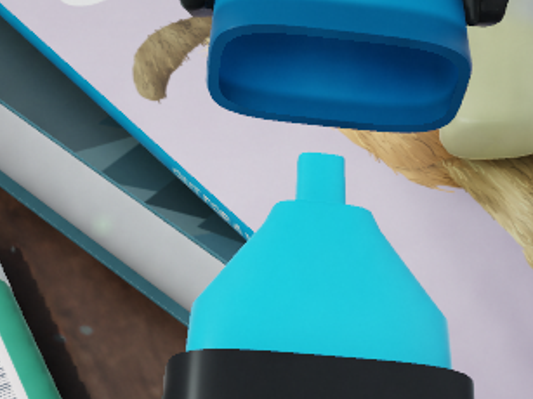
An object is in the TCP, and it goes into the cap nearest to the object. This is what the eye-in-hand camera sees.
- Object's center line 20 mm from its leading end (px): (318, 333)
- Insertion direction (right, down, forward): [0.01, -0.81, 0.59]
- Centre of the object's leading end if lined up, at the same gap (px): (338, 147)
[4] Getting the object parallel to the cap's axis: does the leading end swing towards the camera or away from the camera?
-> Away
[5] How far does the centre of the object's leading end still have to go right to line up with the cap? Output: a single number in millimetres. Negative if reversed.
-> +1.7
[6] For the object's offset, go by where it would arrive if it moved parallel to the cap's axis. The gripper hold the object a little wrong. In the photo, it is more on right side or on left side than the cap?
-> Left side
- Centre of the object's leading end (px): (321, 152)
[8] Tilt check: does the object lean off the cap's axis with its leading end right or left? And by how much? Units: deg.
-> Right, 0.5 deg
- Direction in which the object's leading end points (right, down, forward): [0.02, -0.88, 0.48]
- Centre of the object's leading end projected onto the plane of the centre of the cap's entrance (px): (321, 86)
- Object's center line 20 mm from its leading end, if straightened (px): (320, 318)
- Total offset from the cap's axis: 1.9 mm
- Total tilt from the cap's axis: 7.5 deg
